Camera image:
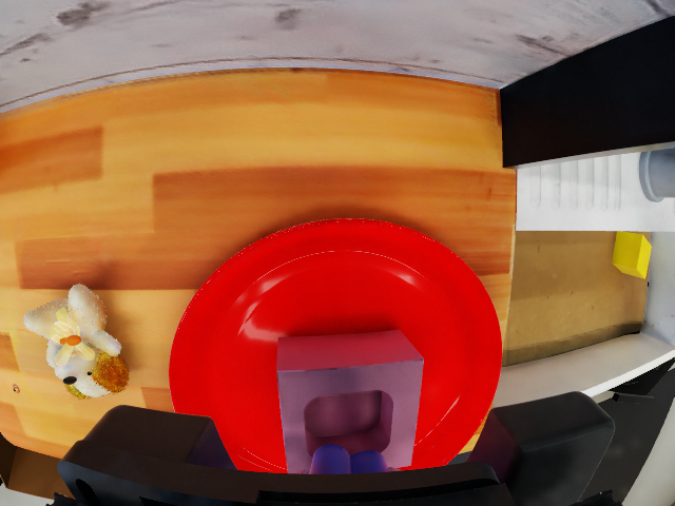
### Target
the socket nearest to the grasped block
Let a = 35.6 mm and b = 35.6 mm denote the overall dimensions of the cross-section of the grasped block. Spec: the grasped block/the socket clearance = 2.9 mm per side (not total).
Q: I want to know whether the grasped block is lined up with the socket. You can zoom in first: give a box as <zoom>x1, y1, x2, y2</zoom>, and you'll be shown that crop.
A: <zoom>250, 306, 450, 506</zoom>
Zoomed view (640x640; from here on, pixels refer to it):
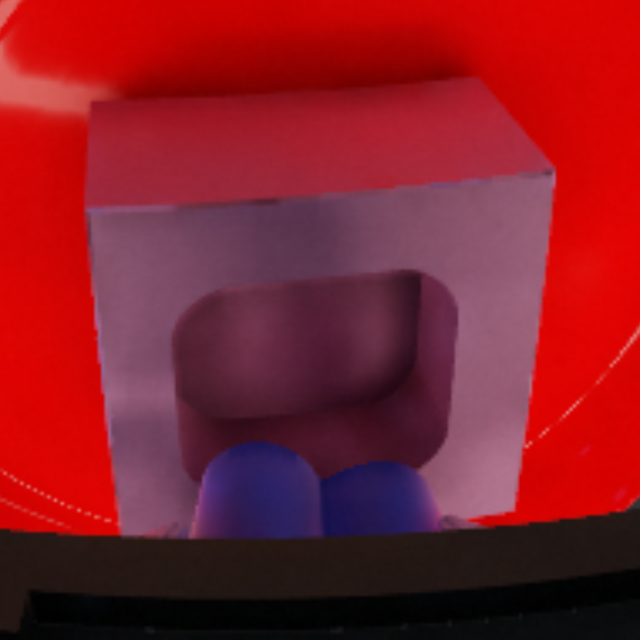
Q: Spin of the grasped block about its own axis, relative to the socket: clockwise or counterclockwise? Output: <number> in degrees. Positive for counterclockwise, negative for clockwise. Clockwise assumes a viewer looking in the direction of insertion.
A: -12.9
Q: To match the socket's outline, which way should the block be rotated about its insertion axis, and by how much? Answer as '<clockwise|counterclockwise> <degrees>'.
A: counterclockwise 12.9
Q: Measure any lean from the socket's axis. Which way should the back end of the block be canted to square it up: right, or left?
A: It should be canted right.
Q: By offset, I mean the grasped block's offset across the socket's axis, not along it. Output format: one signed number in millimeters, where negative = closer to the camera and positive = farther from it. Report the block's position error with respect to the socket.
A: 25
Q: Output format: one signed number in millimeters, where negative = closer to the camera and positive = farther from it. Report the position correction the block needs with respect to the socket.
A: -25
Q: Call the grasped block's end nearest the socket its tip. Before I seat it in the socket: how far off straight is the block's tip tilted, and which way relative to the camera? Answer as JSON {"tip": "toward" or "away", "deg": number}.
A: {"tip": "away", "deg": 22.3}
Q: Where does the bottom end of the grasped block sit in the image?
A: [306, 552]
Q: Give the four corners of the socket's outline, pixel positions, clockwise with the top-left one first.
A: [168, 289], [462, 262], [444, 472], [183, 501]
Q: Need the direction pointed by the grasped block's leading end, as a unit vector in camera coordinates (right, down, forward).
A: [0.01, 0.20, 0.98]
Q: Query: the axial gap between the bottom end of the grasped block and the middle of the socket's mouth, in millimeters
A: 9
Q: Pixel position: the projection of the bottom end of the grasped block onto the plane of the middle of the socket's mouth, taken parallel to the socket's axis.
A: [297, 514]
